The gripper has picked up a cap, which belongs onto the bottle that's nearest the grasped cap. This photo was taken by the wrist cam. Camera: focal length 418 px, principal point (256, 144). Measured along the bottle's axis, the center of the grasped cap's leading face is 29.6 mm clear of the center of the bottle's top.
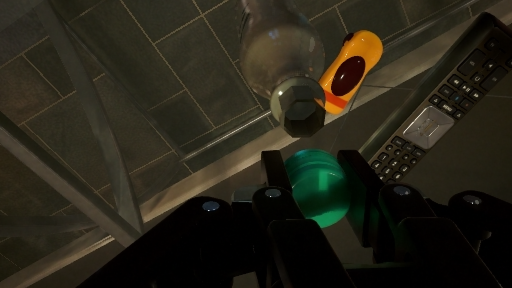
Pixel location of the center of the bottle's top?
(303, 119)
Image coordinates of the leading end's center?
(309, 177)
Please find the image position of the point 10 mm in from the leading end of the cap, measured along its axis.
(314, 191)
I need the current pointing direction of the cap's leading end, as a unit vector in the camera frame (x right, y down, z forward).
[-0.05, -0.44, 0.90]
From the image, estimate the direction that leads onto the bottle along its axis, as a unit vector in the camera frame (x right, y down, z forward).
[-0.08, -0.55, 0.83]
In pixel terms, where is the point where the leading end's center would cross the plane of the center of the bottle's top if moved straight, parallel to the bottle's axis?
(297, 137)
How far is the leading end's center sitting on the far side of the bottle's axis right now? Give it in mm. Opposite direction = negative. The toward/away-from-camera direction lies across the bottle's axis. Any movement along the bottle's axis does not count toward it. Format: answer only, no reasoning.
8.2
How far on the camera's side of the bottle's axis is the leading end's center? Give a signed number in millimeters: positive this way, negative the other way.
-8.2
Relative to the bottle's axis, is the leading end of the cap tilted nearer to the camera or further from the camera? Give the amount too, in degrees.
8° further
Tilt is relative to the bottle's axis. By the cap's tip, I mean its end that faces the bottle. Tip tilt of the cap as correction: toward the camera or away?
As correction, the tip should be tilted 8° toward the camera.
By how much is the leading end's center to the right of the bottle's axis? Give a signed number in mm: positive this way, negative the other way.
-4.6
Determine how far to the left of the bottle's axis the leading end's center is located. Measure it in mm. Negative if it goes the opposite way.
4.6
